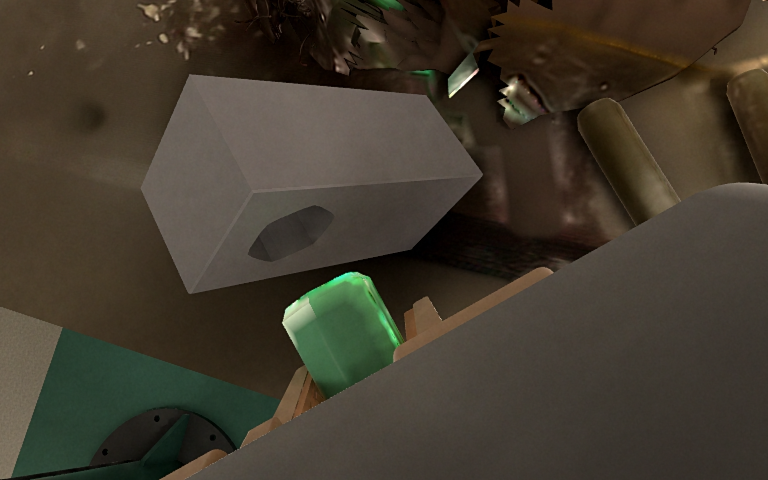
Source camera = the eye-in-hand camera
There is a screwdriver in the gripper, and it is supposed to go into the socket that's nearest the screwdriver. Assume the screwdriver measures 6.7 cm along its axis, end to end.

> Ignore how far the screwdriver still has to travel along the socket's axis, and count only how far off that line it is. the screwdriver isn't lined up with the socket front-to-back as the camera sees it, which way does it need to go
back, away from the camera
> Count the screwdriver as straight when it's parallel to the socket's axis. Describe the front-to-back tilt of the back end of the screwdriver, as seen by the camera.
Leaning away from the camera
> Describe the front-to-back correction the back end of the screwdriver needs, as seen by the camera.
Leaning toward the camera
